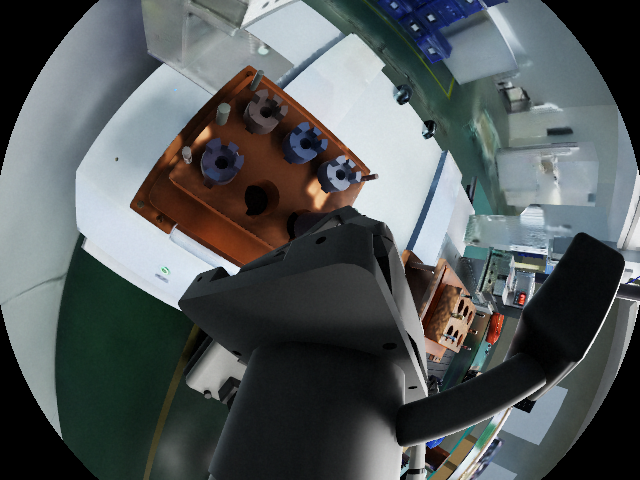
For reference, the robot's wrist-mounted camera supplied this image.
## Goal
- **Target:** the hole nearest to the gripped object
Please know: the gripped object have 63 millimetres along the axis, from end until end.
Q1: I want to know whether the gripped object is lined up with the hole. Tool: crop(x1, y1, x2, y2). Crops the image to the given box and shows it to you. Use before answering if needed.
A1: crop(260, 170, 360, 270)
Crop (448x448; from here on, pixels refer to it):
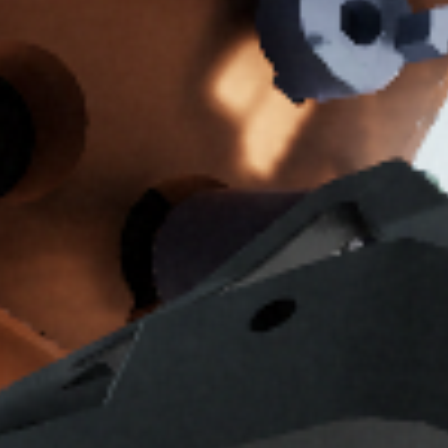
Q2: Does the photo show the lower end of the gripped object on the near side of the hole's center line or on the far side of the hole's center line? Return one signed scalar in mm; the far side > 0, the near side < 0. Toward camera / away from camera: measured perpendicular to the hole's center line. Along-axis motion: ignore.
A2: 2.8
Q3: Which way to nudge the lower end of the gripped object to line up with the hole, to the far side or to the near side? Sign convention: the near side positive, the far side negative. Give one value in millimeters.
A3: 2.8
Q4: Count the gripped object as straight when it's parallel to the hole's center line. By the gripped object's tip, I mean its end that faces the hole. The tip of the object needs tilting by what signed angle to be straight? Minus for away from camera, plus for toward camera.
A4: -7.2°
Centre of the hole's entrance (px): (187, 261)
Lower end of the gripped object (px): (215, 264)
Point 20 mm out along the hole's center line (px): (235, 265)
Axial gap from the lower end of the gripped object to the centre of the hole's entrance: 6.7 mm
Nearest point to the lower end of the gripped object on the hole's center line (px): (202, 262)
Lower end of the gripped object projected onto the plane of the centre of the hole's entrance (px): (200, 263)
